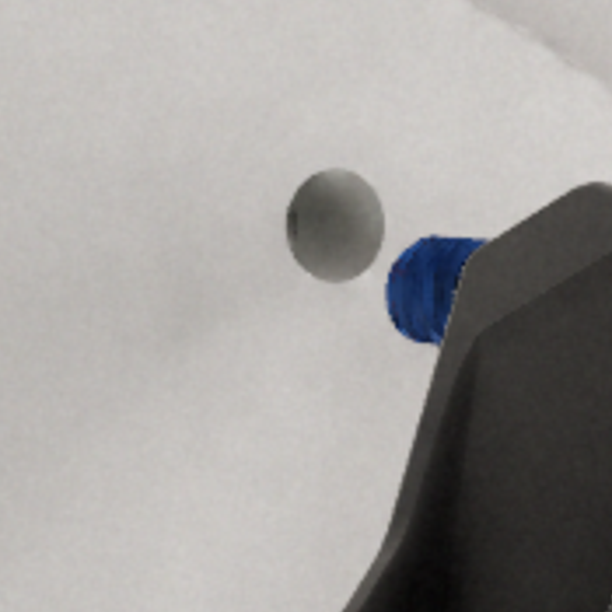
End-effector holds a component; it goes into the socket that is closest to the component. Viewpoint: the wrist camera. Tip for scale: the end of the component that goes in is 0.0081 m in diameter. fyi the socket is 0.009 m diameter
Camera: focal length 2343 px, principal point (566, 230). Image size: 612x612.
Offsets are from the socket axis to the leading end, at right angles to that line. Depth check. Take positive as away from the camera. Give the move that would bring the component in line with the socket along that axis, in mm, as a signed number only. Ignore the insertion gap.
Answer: +1.0
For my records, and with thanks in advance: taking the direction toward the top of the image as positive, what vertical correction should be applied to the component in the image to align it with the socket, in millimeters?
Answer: +4.7 mm
